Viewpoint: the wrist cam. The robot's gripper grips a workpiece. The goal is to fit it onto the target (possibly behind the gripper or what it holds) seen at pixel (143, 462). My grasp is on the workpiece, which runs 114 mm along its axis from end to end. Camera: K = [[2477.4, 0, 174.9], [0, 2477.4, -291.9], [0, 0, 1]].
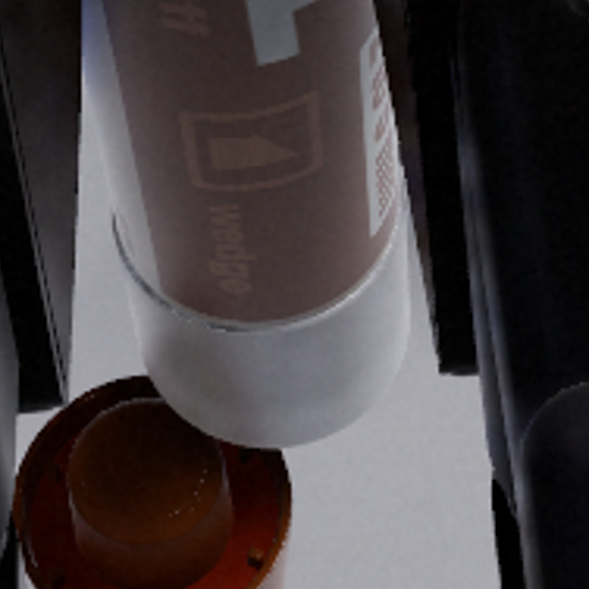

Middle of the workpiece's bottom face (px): (273, 321)
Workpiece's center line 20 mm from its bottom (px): (253, 168)
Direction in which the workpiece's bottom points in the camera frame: [0.09, 0.64, 0.76]
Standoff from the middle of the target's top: 3.8 mm
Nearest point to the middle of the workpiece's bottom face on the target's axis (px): (138, 433)
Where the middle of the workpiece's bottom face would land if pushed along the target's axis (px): (276, 350)
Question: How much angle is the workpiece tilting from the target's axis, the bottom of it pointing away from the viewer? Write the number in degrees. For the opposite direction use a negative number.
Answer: 4
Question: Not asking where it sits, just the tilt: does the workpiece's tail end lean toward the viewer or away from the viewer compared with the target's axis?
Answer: Toward
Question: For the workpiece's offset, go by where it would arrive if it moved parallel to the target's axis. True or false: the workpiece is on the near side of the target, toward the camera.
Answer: False
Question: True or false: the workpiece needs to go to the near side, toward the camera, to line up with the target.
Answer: True
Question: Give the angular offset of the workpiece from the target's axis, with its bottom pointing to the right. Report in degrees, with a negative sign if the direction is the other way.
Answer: 1
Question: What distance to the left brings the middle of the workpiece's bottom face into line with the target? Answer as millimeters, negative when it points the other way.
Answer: 9.7
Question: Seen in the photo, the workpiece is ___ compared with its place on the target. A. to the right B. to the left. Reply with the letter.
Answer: A
